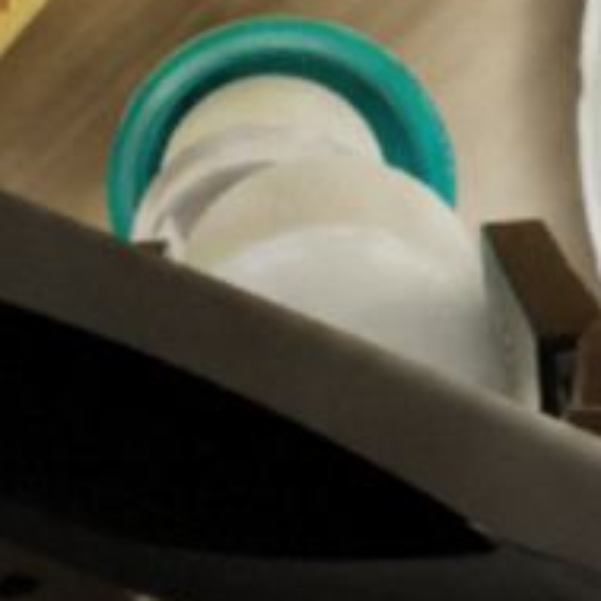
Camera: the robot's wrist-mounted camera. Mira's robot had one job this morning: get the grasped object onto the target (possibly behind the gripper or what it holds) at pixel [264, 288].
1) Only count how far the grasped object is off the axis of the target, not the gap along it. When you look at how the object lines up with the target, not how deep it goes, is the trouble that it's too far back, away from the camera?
No

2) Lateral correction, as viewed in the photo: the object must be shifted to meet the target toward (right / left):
Left

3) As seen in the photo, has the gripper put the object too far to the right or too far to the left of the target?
It has put it too far to the right.

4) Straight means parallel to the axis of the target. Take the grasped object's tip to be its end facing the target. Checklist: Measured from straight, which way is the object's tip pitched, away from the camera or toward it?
The tip is pitched 7.3° toward the camera.

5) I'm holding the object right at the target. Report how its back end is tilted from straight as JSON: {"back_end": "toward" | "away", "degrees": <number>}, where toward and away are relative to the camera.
{"back_end": "away", "degrees": 7.3}
